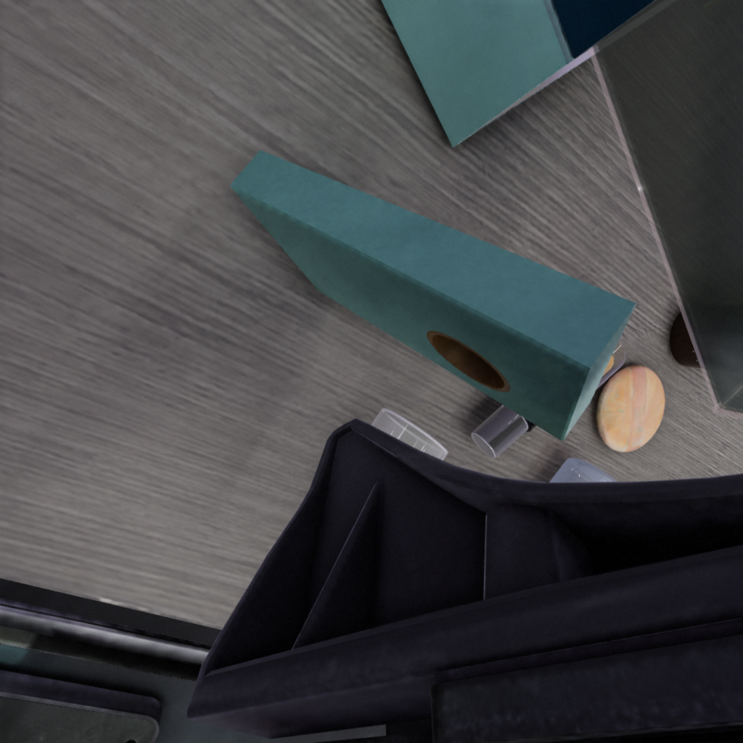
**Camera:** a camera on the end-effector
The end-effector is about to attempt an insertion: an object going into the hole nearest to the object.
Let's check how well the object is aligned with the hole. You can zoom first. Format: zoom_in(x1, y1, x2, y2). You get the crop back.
zoom_in(290, 310, 510, 530)
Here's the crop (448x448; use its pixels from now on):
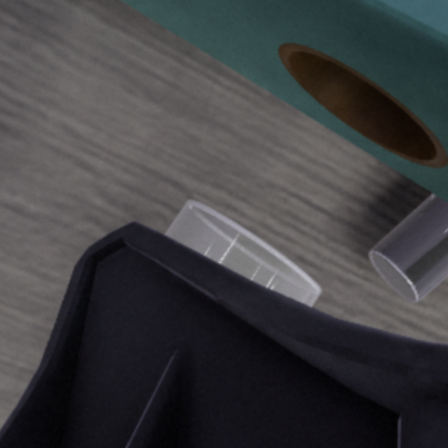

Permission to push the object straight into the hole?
Not yet. Swing the object's back end 3 degrees left and 4 degrees farther from the camera, pivoting on its leading end. Move the object 0.17 cm closer to the camera. Then push it straight in.
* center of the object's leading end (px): [254, 244]
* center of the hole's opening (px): [359, 106]
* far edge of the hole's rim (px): [347, 122]
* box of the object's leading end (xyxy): [188, 198, 322, 291]
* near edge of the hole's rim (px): [374, 87]
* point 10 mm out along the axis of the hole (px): [323, 154]
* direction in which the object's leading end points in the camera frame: [0.57, -0.80, 0.16]
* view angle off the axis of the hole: 76 degrees
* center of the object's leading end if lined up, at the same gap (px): [255, 245]
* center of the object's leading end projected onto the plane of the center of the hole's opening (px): [356, 107]
